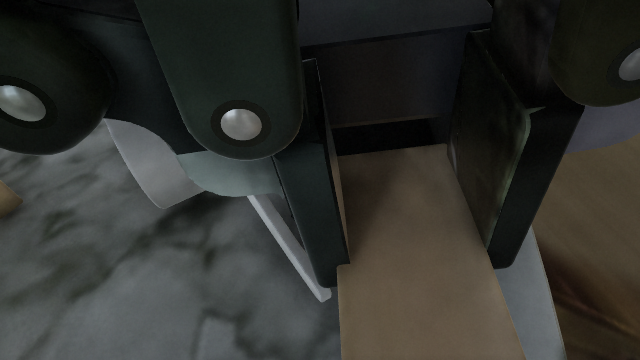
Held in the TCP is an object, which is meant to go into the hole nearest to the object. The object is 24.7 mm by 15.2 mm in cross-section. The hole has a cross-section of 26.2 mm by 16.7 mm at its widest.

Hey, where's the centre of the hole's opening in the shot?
[388, 151]

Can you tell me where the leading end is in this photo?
[388, 172]

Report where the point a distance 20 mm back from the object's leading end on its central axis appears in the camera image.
[403, 249]

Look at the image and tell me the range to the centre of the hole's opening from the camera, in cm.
8.5 cm

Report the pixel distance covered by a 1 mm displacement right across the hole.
4.6

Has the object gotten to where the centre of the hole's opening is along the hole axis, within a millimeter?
no

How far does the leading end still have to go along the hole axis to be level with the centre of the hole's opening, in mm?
2.9 mm

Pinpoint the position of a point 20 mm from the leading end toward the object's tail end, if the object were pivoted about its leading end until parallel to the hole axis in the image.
[403, 249]

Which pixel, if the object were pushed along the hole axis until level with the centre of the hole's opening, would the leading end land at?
[386, 163]

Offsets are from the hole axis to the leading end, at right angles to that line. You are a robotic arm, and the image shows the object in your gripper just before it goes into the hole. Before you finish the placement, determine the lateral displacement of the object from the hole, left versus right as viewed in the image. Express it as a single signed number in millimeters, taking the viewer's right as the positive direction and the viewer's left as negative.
-0.9 mm

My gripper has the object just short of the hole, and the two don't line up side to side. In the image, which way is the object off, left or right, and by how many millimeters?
Left, 0.9 mm

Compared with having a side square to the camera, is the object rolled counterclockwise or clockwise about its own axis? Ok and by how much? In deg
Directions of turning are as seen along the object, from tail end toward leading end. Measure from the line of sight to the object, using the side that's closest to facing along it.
7° clockwise

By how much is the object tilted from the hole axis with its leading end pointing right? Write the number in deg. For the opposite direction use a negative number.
0

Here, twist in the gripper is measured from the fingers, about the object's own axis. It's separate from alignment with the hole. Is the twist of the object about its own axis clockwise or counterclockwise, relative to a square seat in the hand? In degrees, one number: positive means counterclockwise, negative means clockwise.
0

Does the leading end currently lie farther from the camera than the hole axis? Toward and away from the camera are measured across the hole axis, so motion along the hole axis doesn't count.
yes

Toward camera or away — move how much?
3.6 mm toward the camera.

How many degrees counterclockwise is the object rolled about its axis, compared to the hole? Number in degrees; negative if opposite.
+1

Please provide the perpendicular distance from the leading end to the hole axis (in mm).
3.8
